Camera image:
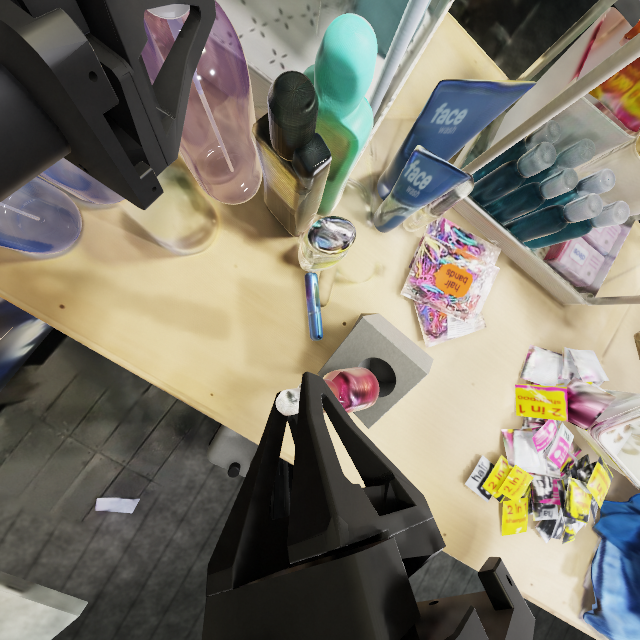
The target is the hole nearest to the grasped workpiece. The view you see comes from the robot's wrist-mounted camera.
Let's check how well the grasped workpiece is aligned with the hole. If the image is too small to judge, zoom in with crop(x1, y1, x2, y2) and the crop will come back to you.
crop(240, 310, 450, 520)
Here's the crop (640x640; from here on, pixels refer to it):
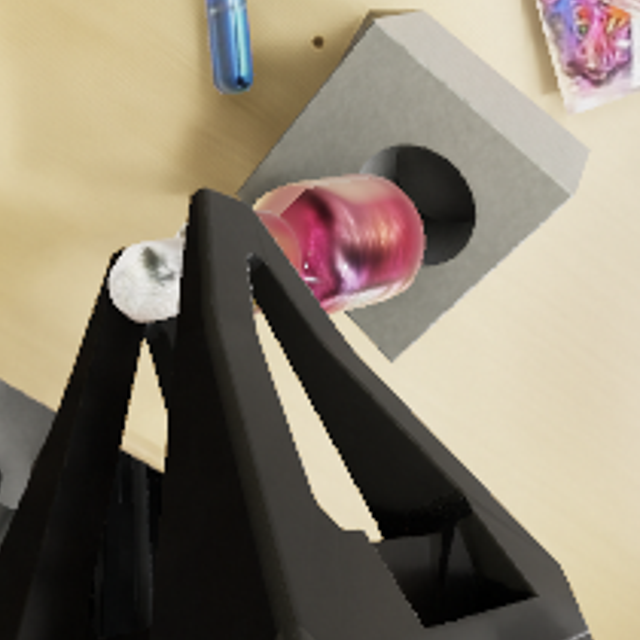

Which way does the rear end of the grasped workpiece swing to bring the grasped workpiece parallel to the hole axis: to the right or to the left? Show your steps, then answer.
Leading end at (374, 234)
50 mm back along its center line: (265, 256)
If it were straight, that would be at (294, 310)
The difference has a component of 33.5 px to the left
At about 4.19 px/mm, that's 33.5 / 4.19 = 8.0 mm
Its rear end leans asin(8.0 / 50) = 9° that way, so its leading end points to the right
Final answer: Right

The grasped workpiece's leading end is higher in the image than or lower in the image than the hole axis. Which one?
Lower

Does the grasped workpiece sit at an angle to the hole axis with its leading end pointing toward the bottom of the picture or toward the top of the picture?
Down
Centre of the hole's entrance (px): (412, 205)
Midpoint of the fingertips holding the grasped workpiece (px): (179, 226)
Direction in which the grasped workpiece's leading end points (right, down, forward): [0.63, 0.13, 0.76]
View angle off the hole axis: 25°
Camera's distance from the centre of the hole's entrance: 20.7 cm
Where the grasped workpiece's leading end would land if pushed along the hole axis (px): (386, 222)
